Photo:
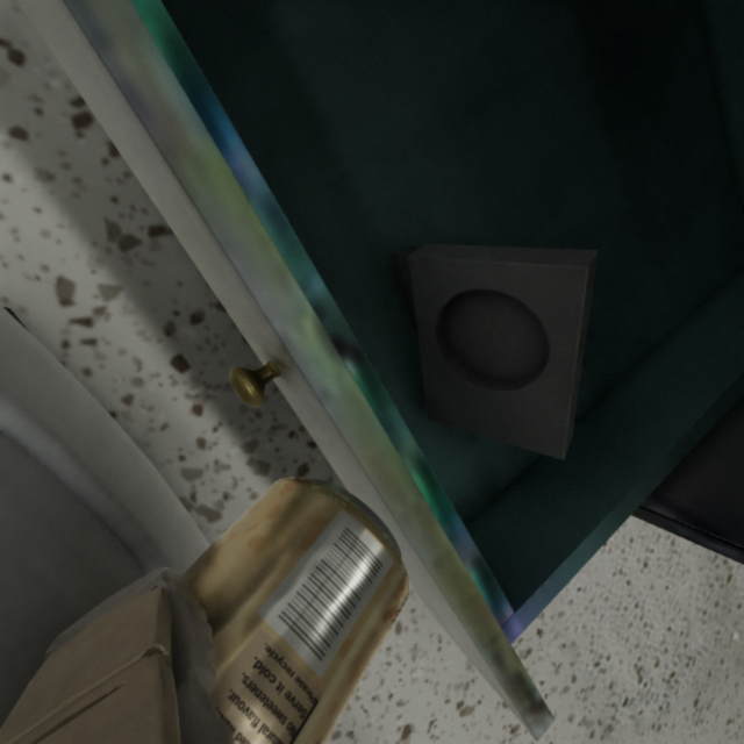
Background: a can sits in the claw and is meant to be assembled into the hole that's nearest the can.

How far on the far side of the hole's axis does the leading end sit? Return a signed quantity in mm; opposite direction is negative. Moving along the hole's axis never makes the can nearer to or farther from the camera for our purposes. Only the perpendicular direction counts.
4.2

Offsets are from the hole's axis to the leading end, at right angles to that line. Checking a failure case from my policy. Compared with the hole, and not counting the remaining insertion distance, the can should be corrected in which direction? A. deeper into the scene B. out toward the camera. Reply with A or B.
B

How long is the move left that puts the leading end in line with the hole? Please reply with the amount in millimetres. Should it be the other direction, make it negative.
-0.9

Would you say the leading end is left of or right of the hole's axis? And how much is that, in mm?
left, 0.9 mm

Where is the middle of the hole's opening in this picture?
(488, 343)

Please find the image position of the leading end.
(349, 524)

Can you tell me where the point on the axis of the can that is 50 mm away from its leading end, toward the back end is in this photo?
(256, 645)

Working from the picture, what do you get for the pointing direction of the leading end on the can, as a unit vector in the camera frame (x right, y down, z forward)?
[0.56, -0.54, 0.63]

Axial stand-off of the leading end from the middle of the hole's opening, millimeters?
139.8 mm

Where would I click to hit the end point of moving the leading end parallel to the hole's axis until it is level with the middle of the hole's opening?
(483, 346)
